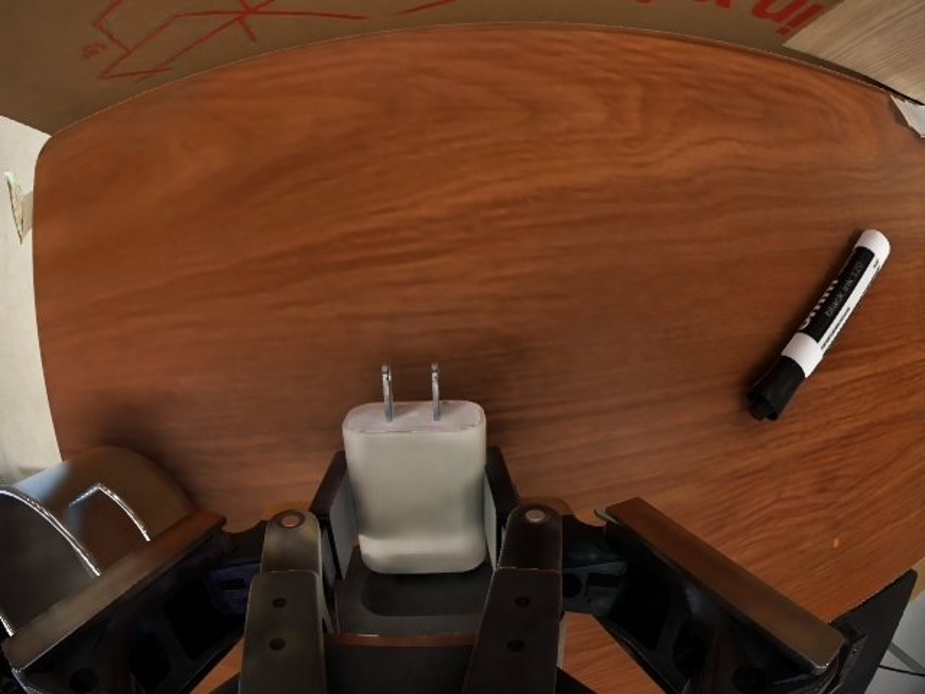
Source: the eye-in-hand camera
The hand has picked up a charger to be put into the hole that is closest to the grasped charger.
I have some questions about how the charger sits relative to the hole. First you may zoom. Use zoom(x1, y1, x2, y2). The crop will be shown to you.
zoom(280, 304, 670, 694)
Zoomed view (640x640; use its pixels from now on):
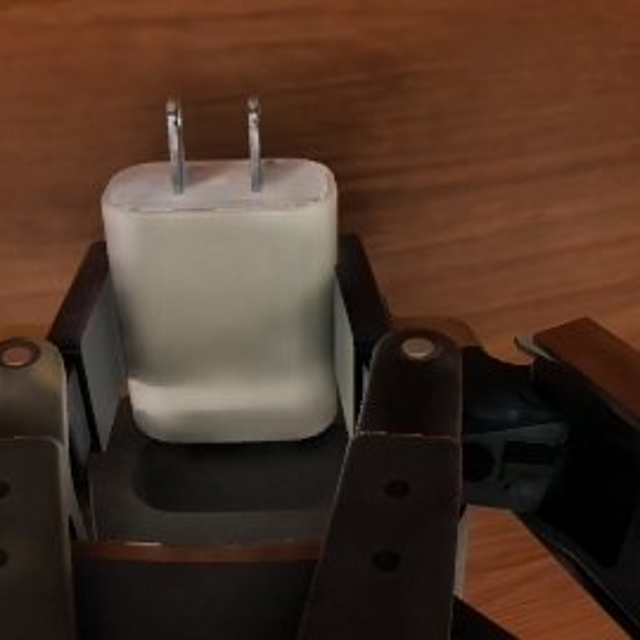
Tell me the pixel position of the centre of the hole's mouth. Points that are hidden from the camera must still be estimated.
(252, 464)
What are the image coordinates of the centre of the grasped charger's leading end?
(235, 403)
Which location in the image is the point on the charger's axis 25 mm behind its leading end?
(226, 296)
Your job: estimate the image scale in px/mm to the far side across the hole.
3.2
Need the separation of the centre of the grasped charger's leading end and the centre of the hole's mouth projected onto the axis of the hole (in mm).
3.6
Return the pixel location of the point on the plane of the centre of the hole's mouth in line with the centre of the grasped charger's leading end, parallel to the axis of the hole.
(236, 419)
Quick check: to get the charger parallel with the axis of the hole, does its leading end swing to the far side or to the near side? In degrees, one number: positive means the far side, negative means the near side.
-8
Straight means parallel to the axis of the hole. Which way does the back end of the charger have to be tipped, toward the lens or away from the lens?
Away from the lens
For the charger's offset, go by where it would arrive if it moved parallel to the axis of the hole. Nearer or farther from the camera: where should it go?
nearer
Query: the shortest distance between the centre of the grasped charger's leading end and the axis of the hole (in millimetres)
16.3
